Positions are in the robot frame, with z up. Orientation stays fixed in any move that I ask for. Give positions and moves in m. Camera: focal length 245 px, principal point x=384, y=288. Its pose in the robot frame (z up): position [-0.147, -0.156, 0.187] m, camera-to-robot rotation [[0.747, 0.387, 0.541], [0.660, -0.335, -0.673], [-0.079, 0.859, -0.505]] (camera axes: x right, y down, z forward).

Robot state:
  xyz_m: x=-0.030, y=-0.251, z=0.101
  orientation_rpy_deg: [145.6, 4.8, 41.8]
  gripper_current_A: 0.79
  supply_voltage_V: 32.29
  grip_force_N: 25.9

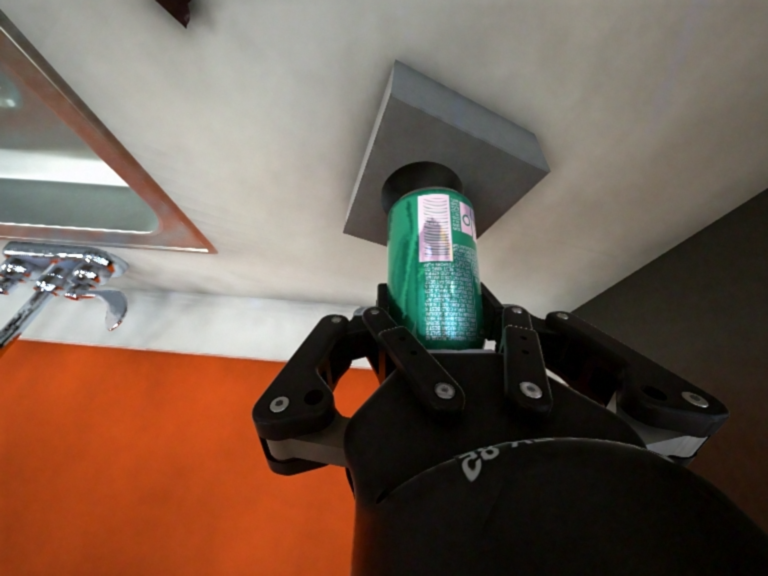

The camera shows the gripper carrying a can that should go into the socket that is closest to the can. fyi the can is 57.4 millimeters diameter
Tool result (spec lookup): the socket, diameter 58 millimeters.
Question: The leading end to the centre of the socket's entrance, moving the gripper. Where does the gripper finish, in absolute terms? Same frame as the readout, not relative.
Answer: x=-0.034, y=-0.255, z=0.093
